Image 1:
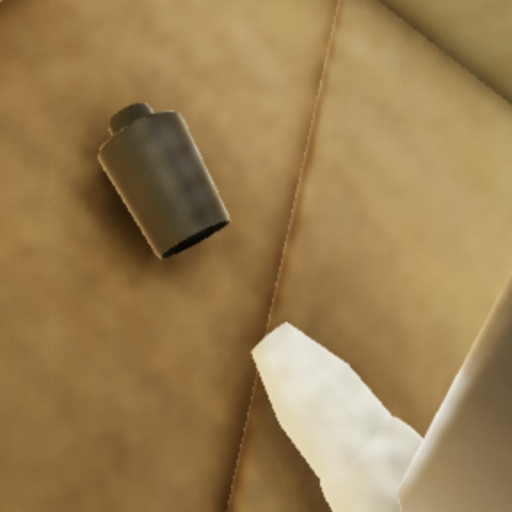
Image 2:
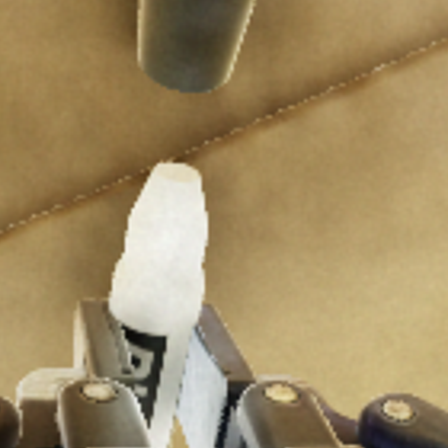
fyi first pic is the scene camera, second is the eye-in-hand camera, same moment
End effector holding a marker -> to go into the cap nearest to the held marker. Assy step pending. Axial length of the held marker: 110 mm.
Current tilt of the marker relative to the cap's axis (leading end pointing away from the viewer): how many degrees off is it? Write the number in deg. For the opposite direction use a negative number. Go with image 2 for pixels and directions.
15
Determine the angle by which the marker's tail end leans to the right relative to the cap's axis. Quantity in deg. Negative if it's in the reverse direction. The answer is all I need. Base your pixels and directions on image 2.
3
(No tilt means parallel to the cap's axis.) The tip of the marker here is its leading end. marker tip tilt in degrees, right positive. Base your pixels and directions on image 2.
-3
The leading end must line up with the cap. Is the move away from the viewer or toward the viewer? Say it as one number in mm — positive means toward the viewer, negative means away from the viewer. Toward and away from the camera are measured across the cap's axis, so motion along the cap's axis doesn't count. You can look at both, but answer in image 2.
-2.5
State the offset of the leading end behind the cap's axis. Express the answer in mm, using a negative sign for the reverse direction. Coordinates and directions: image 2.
-2.5
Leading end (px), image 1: (269, 338)
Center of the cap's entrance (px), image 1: (194, 238)
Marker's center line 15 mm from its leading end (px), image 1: (338, 424)
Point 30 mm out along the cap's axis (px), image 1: (285, 408)
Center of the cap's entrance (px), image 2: (184, 65)
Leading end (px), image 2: (176, 172)
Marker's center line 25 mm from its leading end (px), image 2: (157, 292)
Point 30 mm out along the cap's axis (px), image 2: (157, 202)
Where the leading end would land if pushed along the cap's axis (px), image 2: (196, 76)
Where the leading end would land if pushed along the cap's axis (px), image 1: (209, 229)
